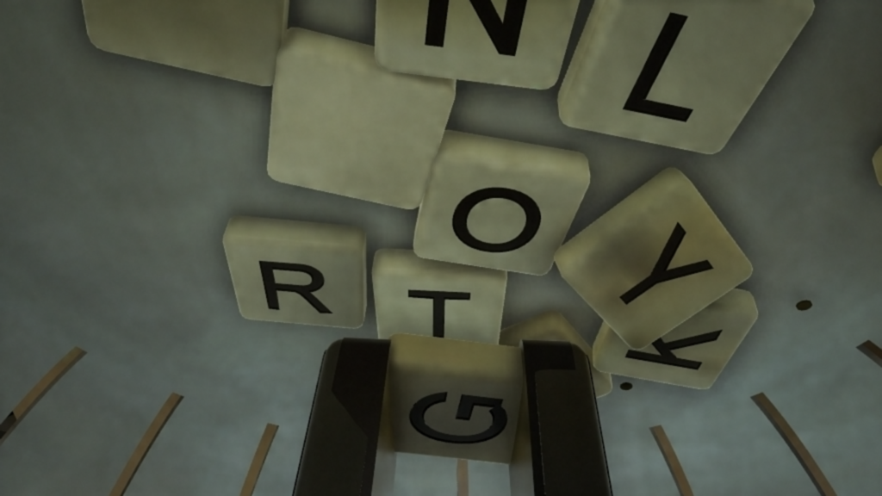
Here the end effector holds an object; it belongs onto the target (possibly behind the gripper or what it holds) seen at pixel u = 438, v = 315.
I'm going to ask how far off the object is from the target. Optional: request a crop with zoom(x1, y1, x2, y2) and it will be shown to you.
zoom(290, 86, 700, 496)
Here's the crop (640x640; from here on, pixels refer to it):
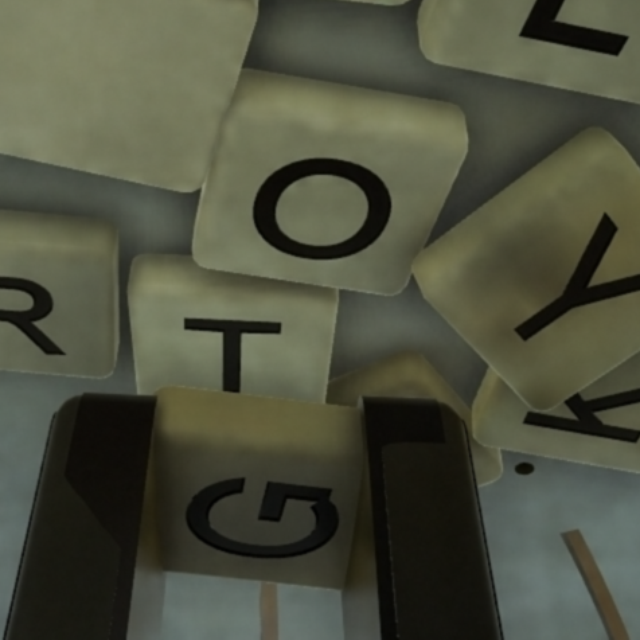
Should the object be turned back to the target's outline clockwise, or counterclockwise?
counterclockwise
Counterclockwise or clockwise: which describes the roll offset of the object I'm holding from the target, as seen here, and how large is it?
Clockwise, 6.9°.
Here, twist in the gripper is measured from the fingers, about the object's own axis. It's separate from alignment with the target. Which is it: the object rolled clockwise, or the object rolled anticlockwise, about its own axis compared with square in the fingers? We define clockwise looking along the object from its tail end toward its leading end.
clockwise
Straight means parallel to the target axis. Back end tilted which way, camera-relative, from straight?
Toward the camera.
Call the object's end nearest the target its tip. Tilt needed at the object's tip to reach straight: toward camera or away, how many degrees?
Toward, 5.3°
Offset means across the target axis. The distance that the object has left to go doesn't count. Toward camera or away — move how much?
6.1 mm away from the camera.
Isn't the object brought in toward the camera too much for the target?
Yes
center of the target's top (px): (231, 358)
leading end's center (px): (261, 469)
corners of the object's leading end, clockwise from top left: (152, 378), (406, 409), (352, 546), (134, 522)
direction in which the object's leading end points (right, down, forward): [0.04, -0.67, 0.74]
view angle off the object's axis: 54.1 deg
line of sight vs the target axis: 53.4 deg
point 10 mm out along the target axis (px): (224, 450)
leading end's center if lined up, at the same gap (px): (221, 505)
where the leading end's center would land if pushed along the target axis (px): (266, 319)
